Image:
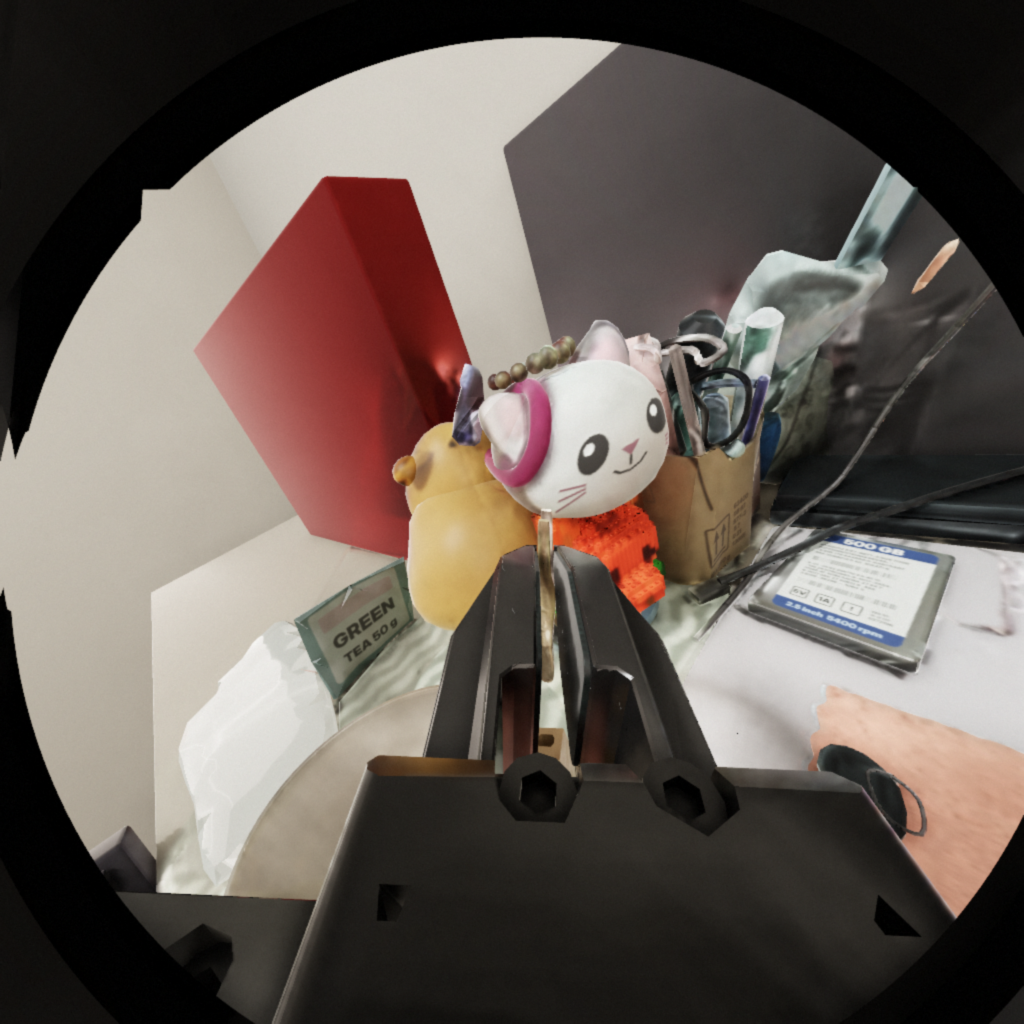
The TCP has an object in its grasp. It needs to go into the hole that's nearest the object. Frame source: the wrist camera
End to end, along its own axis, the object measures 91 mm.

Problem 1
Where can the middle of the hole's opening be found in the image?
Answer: [545, 740]
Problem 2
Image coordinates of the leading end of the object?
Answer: [546, 680]
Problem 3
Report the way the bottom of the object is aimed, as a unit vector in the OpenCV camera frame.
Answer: [0.06, 0.76, 0.65]
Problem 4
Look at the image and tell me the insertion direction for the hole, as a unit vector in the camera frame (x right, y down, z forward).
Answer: [0.31, 0.85, 0.42]
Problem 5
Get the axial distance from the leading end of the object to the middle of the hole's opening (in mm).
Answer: 28.6 mm
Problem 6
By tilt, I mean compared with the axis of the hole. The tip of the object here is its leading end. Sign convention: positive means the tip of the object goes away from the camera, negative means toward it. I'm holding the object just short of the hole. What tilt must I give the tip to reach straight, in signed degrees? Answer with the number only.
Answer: -18
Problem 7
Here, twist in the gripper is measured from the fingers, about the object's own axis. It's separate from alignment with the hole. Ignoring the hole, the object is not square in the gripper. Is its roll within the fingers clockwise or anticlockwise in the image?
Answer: Clockwise
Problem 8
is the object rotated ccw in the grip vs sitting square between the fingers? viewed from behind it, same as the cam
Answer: no
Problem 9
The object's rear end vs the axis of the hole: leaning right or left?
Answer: right
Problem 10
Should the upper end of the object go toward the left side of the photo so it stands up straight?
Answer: Yes
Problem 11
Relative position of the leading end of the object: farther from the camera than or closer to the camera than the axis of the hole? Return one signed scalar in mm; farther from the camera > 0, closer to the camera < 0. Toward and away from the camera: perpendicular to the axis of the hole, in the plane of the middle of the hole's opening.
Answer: +3.2
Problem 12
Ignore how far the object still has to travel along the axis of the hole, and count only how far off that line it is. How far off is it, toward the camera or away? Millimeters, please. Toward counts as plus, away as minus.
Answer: -3.2 mm
